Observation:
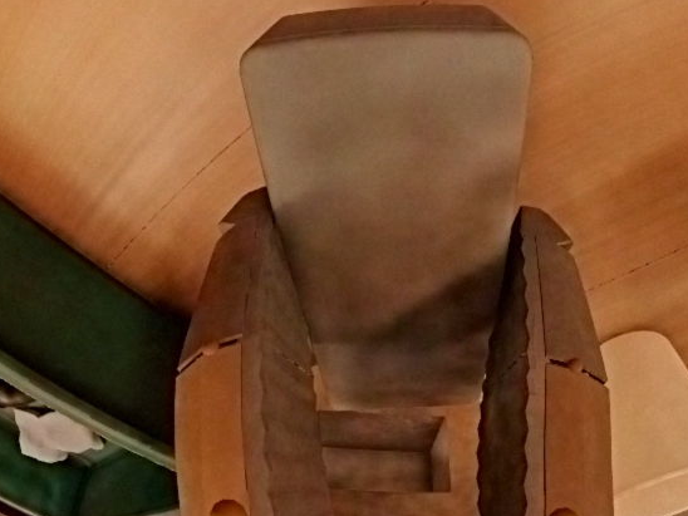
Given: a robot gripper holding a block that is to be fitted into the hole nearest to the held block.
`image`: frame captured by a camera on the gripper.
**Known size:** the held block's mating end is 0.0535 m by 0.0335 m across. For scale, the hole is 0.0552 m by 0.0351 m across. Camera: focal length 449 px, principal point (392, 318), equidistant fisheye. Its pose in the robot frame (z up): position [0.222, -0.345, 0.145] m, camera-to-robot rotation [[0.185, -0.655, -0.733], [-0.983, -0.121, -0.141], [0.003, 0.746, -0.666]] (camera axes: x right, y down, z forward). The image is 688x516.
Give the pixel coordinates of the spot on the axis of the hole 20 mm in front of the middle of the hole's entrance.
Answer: (386, 428)
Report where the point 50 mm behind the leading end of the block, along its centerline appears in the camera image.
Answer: (399, 274)
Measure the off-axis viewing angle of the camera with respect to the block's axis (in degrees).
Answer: 34°
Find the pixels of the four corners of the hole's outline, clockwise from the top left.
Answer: (317, 409), (446, 416), (451, 492), (310, 487)
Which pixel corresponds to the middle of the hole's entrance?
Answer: (382, 450)
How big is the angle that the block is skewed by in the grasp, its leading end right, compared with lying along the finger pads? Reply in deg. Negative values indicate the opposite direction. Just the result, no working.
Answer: 2
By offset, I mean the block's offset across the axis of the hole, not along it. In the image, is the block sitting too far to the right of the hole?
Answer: Yes
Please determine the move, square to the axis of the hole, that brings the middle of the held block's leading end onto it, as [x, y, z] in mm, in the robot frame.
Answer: [-0.5, 5.7, 20.0]
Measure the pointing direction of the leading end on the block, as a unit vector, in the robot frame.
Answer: [-0.97, -0.23, -0.01]
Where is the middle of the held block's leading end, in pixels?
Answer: (404, 371)
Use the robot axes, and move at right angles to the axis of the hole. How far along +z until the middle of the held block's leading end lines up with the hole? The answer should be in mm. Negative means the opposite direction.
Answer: 20.0
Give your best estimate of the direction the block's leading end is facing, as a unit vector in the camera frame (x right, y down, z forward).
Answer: [0.05, 0.66, 0.75]
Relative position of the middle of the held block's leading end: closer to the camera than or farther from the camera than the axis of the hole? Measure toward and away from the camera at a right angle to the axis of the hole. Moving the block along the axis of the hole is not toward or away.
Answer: Farther
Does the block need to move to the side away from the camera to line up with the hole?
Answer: No
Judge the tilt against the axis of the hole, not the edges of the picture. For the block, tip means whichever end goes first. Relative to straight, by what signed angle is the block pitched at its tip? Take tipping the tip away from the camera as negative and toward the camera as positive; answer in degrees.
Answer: -2°
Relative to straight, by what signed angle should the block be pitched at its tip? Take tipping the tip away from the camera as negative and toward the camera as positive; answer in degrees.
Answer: +2°
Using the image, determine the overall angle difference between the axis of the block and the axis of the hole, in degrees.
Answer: 9°
